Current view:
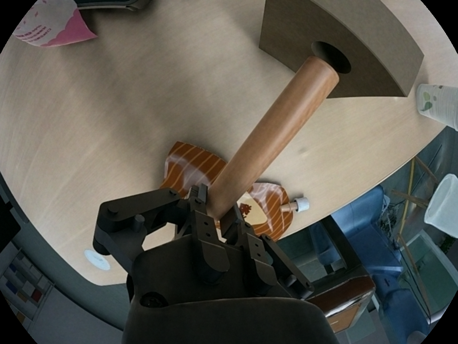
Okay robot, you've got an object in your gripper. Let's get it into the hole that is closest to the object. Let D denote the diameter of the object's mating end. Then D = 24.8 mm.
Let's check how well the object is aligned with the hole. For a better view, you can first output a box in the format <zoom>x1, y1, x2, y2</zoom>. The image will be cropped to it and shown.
<zoom>170, 20, 360, 210</zoom>
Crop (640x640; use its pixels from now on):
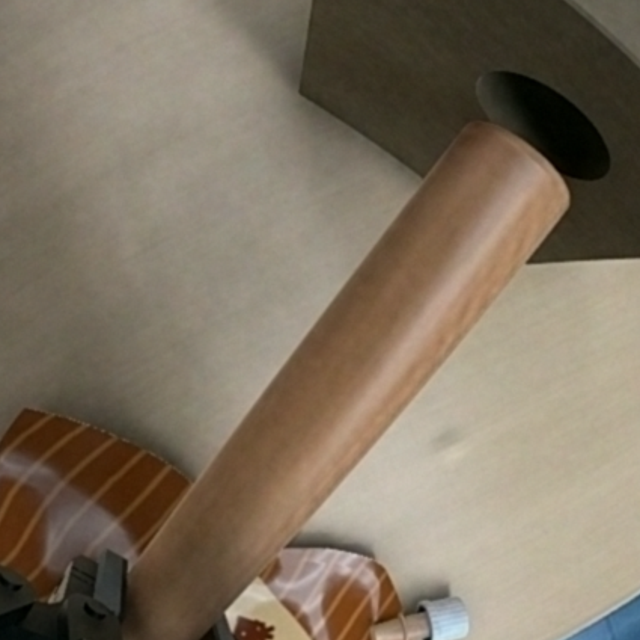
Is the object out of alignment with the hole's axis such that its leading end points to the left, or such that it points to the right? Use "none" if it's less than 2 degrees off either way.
Right
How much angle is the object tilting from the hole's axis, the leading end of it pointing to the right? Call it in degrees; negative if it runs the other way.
3
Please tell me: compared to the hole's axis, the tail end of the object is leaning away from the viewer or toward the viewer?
Away
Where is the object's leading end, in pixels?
(522, 159)
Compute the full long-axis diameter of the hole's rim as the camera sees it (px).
159 px
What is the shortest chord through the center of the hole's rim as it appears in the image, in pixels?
68 px
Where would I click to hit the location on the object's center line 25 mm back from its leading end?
(449, 253)
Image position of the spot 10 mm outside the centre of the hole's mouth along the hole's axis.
(518, 162)
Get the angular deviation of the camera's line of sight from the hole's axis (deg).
61 degrees
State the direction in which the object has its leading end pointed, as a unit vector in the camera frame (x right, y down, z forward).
[0.54, -0.69, -0.48]
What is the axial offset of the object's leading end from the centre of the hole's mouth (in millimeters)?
8 mm
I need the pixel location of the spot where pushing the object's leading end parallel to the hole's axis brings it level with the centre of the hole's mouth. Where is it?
(541, 131)
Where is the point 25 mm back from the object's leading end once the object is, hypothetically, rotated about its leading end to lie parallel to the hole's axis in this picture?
(455, 254)
